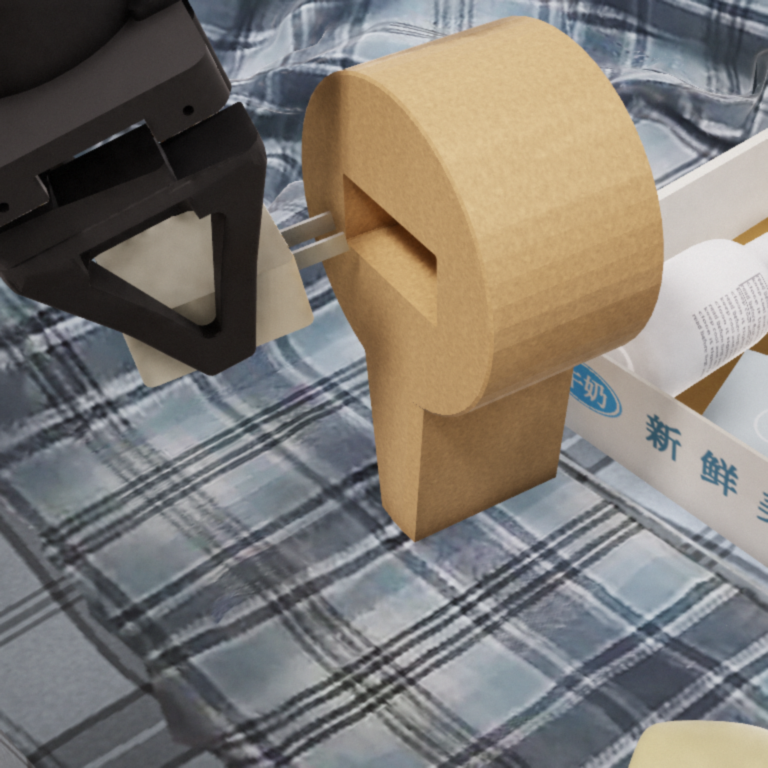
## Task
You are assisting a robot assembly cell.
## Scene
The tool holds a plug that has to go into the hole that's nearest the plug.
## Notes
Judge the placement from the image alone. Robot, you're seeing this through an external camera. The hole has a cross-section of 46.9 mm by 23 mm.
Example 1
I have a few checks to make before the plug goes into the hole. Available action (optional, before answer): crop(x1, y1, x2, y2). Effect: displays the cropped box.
crop(120, 20, 520, 420)
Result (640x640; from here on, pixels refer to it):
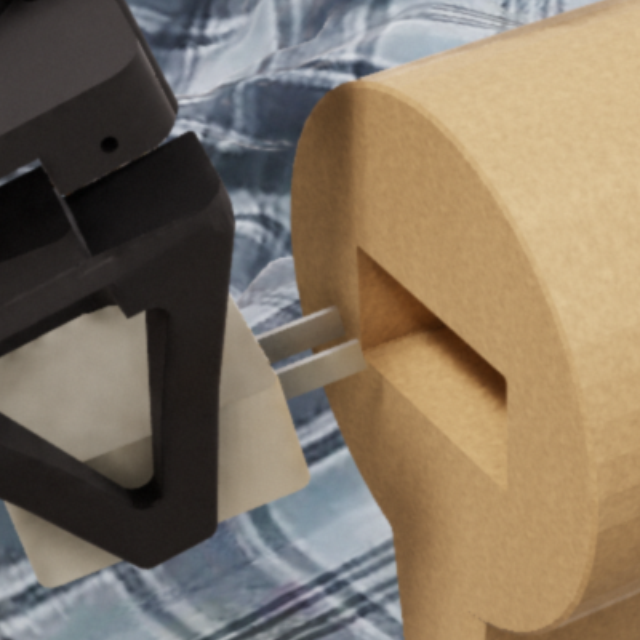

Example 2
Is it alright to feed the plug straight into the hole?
No. Swing the plug's rear end 16 degrees toward the camera, pivoting on its leading end. Twist it 6 degrees clockwise, as seen from its rear end. Shift the plug 9.4 mm down in the image and 21.1 mm toward the camera. Then push it straight in.

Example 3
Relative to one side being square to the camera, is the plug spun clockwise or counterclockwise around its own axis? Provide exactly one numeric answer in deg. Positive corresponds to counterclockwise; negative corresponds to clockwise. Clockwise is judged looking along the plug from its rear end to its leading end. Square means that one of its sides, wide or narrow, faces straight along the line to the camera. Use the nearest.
-32

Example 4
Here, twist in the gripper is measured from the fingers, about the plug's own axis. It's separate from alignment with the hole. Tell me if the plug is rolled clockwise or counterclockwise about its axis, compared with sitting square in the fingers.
counterclockwise
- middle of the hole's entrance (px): x=430, y=366
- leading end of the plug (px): x=351, y=336
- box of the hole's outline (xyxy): [356, 243, 507, 493]
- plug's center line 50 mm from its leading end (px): x=81, y=442
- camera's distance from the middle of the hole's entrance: 43.0 cm
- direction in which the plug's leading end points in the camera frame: [0.92, -0.37, 0.11]
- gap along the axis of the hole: 2.5 mm
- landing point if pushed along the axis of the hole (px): x=363, y=331
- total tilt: 16 degrees
